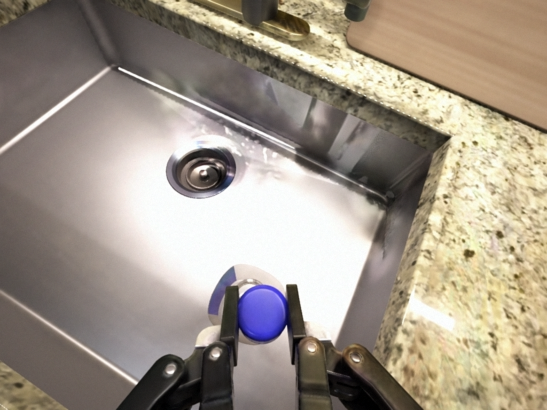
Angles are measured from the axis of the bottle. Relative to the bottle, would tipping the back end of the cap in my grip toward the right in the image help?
Yes

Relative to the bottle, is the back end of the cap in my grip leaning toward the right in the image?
No

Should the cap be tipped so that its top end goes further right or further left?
right

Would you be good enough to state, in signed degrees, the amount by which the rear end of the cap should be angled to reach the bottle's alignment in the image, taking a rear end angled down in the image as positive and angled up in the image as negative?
+9°

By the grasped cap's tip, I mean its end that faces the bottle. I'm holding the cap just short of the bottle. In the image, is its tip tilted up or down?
Down

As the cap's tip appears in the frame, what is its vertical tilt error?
Tip tilted down

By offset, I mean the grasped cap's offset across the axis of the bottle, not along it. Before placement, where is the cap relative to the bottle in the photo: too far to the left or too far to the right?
It's too far to the right.

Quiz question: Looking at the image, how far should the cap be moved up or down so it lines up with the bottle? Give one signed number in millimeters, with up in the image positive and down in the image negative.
+14.1 mm

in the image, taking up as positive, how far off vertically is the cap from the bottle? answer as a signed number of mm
-14.1 mm

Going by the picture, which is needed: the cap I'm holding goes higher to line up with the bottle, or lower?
higher
